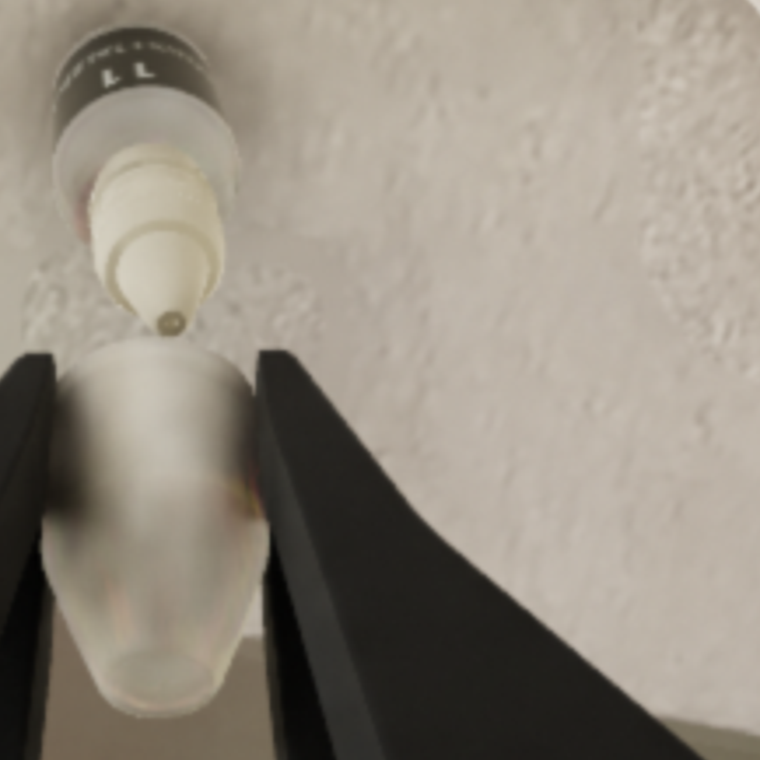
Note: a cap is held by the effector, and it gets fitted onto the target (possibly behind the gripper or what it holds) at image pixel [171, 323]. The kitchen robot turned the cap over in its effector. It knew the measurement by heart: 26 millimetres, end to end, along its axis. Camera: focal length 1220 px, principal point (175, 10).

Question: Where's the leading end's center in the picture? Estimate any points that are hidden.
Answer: (151, 414)
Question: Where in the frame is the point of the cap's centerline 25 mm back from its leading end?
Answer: (160, 676)
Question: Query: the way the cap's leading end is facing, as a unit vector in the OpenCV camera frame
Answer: [-0.04, -0.48, 0.88]
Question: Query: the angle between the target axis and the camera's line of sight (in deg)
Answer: 33.3°
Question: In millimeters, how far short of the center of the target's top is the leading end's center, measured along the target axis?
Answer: 3.8 mm
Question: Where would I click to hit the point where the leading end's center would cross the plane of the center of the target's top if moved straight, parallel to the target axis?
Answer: (149, 389)
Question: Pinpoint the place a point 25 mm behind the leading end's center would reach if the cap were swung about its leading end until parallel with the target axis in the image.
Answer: (167, 633)
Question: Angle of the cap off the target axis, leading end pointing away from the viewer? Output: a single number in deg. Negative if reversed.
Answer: -10.0
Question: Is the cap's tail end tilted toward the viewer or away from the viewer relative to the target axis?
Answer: away
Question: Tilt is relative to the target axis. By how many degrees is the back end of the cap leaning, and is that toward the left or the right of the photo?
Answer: 2.0°, toward the left.
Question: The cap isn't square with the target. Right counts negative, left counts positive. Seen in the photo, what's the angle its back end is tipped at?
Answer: 2.0°
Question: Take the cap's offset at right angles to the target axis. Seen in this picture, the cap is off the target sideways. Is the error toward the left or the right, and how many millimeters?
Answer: Toward the left, 2.6 mm
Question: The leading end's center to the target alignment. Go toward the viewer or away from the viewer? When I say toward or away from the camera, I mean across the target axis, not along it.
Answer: toward
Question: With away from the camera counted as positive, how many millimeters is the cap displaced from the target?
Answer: 6.8 mm
